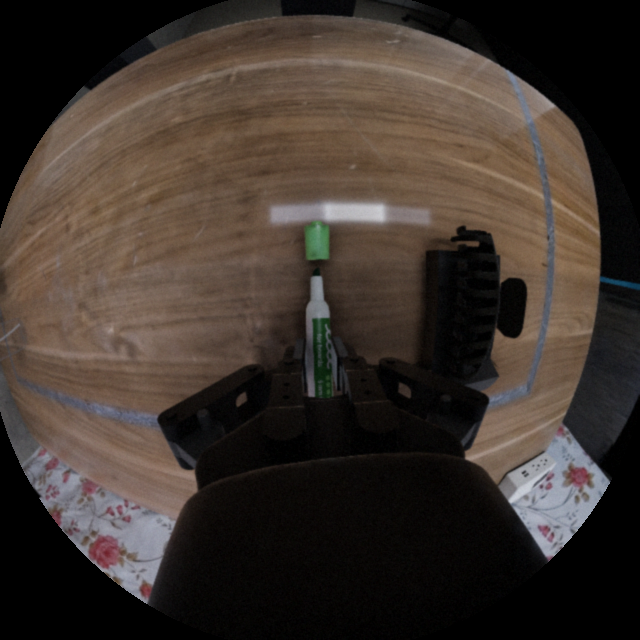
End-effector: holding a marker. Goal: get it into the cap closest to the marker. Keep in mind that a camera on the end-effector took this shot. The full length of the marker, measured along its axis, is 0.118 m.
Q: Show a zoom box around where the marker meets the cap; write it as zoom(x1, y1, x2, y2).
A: zoom(260, 220, 360, 320)
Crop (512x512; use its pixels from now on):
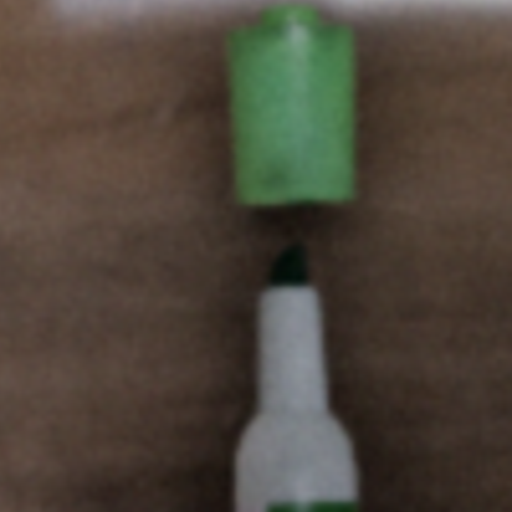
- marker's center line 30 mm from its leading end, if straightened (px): [300, 461]
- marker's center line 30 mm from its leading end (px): [301, 465]
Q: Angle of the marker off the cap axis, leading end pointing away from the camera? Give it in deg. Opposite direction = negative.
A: 13.9
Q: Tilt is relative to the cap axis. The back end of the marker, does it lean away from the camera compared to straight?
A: No
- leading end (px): [293, 244]
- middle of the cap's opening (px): [296, 202]
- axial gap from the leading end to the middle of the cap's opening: 5.6 mm
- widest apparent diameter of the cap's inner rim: 71 px
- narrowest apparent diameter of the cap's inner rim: 2 px
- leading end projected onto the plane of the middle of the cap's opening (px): [291, 203]
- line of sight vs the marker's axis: 76.7°
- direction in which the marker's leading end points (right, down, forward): [-0.04, -1.00, 0.00]
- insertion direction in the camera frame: [-0.03, -0.97, -0.24]
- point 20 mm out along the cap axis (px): [301, 350]
